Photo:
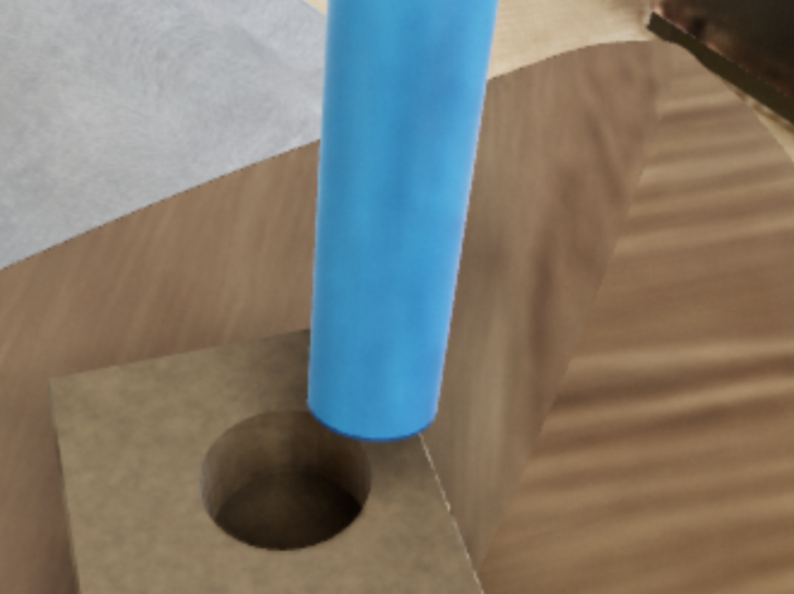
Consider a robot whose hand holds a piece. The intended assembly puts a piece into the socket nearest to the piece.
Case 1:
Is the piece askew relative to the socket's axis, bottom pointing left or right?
Left
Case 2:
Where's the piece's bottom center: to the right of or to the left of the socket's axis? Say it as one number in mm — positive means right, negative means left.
+11.7
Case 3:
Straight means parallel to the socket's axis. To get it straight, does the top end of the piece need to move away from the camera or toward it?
Toward
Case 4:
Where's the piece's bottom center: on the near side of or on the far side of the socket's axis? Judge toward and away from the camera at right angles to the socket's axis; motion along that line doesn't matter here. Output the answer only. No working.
Far side
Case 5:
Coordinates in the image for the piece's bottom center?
[372, 403]
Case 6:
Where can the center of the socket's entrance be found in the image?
[285, 476]
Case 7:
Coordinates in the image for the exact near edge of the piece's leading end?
[377, 442]
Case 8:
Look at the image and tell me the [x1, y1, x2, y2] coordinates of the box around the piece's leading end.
[307, 368, 436, 442]
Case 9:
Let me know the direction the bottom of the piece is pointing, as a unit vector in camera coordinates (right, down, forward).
[-0.11, 0.82, 0.57]
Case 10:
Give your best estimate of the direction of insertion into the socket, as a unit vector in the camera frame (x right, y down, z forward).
[-0.06, 0.62, 0.79]
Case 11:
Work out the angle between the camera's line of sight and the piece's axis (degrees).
56.0°
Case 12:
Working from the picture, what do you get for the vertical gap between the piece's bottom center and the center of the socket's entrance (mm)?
7.4 mm
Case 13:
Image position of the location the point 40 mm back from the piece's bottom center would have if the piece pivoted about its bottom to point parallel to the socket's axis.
[379, 161]
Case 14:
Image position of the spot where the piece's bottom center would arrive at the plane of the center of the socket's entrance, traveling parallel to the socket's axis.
[371, 437]
